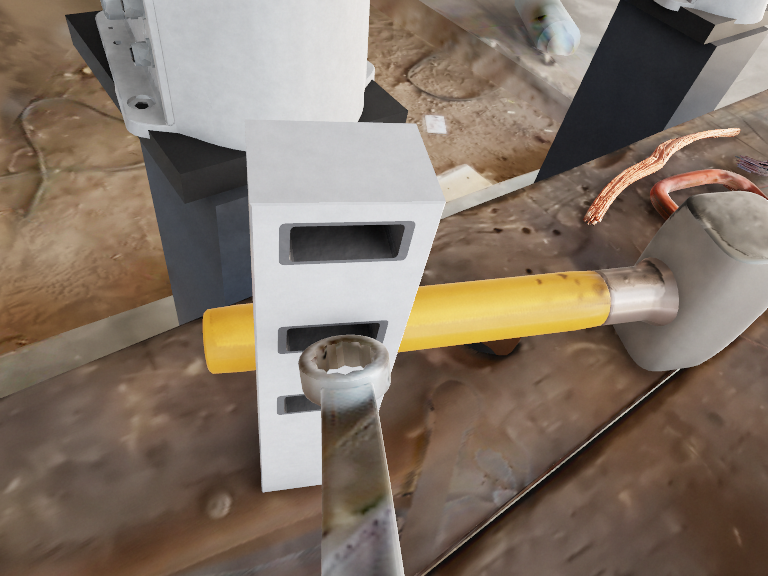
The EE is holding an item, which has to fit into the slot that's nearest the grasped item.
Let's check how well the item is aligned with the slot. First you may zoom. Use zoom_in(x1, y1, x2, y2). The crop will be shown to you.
zoom_in(170, 186, 560, 576)
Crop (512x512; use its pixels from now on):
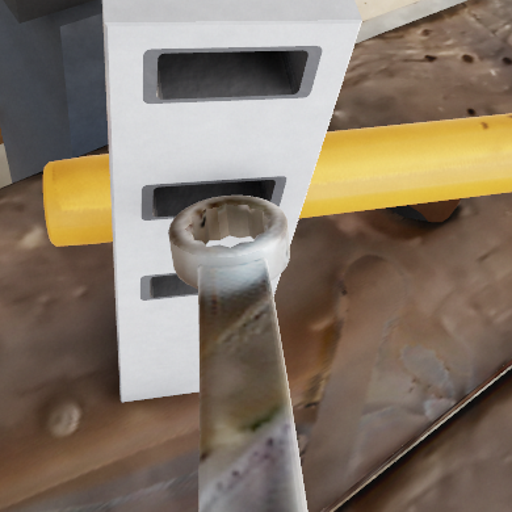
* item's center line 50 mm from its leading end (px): x=234, y=396
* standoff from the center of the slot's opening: 0.4 cm
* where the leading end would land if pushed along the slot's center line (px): x=223, y=193
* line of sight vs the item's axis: 30 deg

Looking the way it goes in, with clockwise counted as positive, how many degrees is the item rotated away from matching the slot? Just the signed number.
-9

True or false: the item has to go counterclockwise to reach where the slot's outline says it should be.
False.
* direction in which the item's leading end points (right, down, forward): [-0.09, -0.40, 0.91]
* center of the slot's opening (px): x=213, y=198
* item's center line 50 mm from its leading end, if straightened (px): x=272, y=478
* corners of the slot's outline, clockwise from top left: x=153, y=187, x=276, y=179, x=268, y=208, x=152, y=217

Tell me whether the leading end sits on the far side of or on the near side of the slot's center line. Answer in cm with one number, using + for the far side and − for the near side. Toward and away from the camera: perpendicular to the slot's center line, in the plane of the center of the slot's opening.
-0.1

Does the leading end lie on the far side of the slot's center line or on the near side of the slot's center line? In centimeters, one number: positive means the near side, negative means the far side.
0.1

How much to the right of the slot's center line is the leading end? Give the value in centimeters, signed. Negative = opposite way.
0.2

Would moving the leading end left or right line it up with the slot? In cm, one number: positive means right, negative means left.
-0.2
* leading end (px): x=226, y=211
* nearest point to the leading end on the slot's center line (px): x=216, y=217

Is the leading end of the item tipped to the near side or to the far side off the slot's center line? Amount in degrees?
far side, 28 deg

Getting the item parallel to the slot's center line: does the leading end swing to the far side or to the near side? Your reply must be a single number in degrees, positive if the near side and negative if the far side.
28
